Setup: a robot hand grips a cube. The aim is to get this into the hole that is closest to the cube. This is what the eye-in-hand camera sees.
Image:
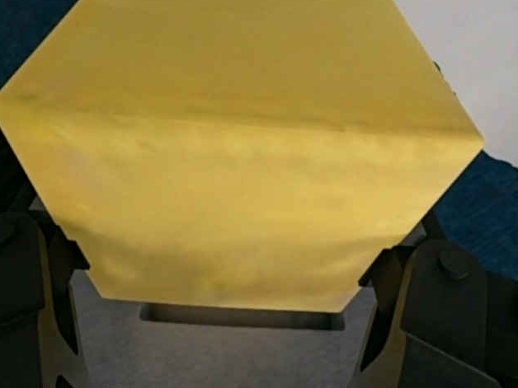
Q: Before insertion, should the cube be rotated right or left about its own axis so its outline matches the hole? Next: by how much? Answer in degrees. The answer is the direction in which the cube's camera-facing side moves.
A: 0°
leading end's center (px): [228, 210]
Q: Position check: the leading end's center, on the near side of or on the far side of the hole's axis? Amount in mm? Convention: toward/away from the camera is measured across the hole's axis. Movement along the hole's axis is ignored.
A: near side, 4.5 mm
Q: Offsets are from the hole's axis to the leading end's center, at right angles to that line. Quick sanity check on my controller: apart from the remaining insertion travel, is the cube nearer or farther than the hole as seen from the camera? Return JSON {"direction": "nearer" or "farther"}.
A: {"direction": "nearer"}
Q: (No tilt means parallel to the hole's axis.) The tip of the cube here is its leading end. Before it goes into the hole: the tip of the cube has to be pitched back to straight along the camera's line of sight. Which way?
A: Away from the lens
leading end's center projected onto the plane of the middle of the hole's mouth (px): [225, 238]
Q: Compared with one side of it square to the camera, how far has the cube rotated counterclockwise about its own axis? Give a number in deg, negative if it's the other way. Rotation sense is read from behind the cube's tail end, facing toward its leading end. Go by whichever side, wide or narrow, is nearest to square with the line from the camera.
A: 1
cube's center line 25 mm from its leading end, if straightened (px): [231, 171]
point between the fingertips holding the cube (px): [233, 146]
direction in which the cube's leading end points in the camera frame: [-0.07, 0.66, 0.75]
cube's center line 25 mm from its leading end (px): [232, 162]
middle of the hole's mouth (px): [245, 231]
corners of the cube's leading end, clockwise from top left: [149, 135], [314, 148], [341, 316], [100, 300]
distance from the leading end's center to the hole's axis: 9.1 mm
